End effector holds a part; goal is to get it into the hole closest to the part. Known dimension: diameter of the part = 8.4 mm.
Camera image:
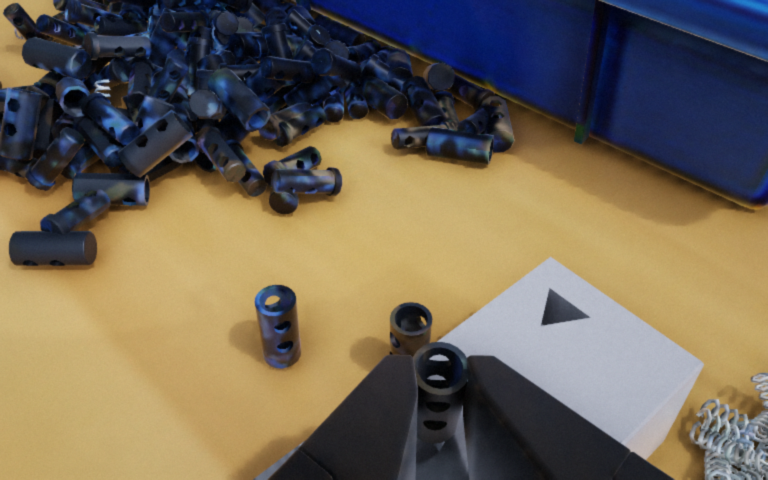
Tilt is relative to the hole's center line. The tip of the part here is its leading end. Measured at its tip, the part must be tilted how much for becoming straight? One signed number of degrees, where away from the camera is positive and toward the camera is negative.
-7°
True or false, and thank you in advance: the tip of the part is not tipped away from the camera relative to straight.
False
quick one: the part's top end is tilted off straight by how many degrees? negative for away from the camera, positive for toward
+7°
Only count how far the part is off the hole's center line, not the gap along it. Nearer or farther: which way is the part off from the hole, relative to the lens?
Farther
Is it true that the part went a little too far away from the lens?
Yes
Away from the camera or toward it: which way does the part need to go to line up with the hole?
toward
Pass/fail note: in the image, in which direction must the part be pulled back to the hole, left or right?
Left
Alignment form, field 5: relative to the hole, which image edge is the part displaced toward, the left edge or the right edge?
Right edge
